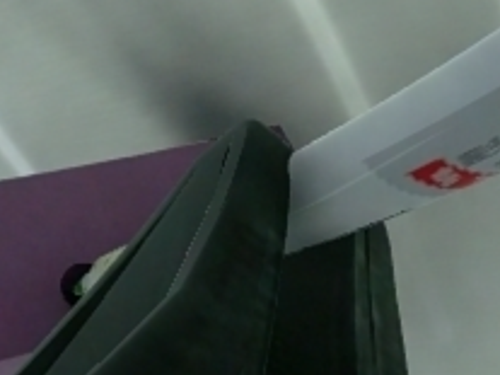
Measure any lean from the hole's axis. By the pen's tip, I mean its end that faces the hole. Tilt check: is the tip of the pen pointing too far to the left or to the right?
left
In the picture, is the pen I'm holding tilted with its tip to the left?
Yes
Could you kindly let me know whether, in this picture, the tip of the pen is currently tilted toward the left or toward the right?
The tip is tilted toward the left.
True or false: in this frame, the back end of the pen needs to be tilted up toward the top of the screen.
True
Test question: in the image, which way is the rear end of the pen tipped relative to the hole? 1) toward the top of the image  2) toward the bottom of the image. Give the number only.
2
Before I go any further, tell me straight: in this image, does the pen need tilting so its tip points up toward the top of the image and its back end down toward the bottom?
No
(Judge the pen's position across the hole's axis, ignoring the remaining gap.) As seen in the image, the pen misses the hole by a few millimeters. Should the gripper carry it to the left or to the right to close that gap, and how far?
To the right, 2.2 mm
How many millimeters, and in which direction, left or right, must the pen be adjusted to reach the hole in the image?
2.2 mm, right
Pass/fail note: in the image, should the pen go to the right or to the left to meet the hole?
To the right
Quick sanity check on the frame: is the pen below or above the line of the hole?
Below
